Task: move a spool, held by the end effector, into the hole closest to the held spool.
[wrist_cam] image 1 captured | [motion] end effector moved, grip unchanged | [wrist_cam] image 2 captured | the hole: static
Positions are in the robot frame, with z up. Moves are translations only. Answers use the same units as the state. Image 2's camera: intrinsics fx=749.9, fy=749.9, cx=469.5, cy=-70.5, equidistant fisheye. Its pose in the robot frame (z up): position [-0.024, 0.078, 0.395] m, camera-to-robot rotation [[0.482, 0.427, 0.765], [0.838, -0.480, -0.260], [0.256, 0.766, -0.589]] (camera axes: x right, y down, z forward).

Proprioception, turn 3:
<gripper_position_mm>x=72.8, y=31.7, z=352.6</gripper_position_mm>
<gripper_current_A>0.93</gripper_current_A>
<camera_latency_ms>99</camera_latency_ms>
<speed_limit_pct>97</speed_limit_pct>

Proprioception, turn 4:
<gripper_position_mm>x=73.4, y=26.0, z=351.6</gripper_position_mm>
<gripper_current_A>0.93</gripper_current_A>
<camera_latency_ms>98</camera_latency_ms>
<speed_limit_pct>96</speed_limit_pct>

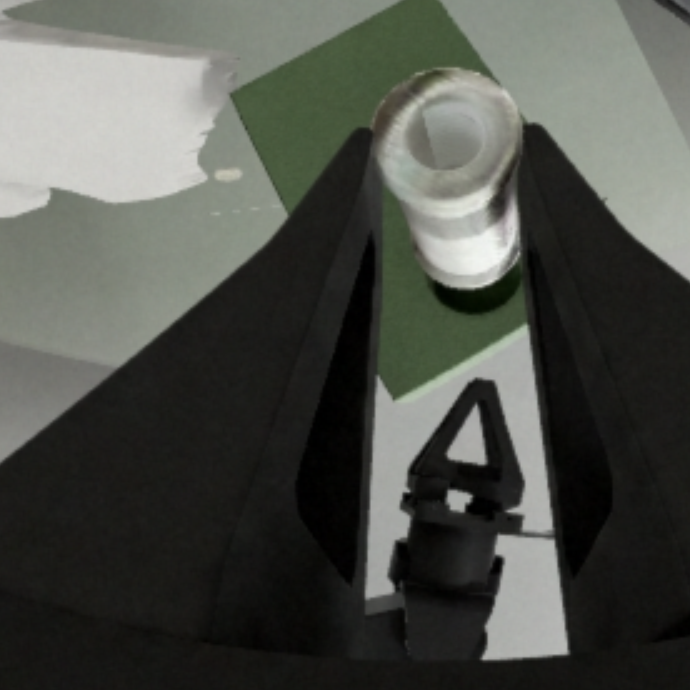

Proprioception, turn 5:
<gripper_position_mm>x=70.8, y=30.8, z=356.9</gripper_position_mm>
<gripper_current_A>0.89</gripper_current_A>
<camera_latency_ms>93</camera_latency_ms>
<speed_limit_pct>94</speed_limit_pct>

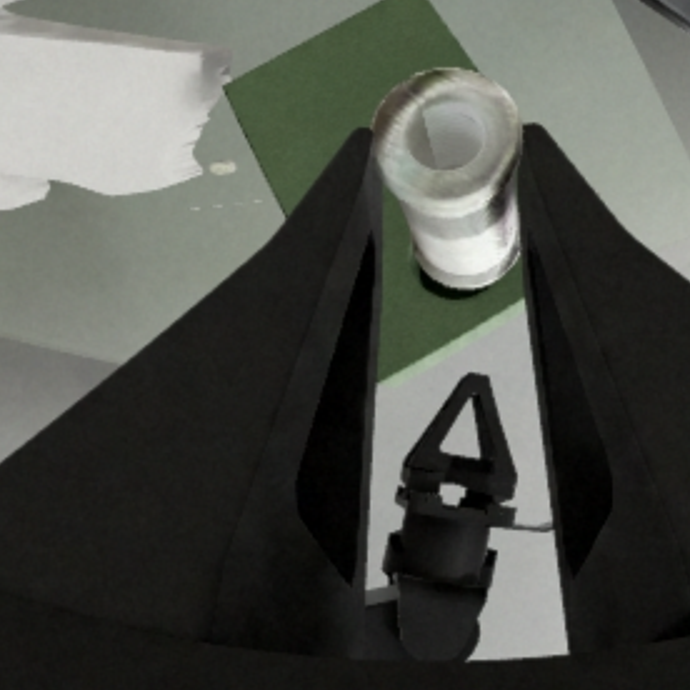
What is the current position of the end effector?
x=70.8, y=30.8, z=356.9
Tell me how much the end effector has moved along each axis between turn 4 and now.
x=-2.6, y=4.8, z=5.3
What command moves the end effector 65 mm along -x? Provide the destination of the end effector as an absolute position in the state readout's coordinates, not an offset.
x=5.8, y=30.8, z=356.9
